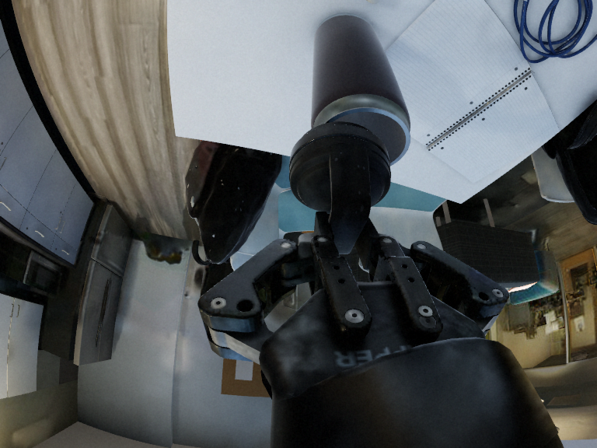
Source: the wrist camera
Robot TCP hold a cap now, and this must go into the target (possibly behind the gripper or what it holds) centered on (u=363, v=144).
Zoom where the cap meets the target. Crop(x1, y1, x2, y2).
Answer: crop(200, 80, 410, 290)
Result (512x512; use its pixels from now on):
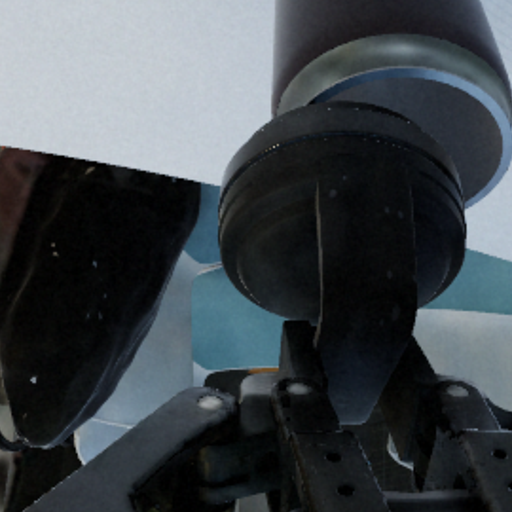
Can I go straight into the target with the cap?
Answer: Not yet. Tilt the cap's tail end 4° away from the viewer, pivoting on its leading end. Move the cap 20.5 mm to the right and 2.9 mm toward the viewer. Then guide it straight in.
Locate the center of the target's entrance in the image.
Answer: (399, 157)
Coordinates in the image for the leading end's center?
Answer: (339, 183)
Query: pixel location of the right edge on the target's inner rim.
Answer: (503, 153)
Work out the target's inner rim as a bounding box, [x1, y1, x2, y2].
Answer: [294, 77, 503, 220]
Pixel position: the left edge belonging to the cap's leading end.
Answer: (236, 193)
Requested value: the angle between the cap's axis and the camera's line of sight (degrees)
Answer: 46°
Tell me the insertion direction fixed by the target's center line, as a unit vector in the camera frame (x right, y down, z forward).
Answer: [0.06, -0.90, 0.43]
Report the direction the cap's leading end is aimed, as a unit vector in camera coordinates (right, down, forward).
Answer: [0.06, -0.87, 0.48]
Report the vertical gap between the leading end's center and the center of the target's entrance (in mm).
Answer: 7.1 mm
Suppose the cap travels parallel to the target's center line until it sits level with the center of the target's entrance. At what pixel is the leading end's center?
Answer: (339, 167)
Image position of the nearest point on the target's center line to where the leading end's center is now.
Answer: (401, 173)
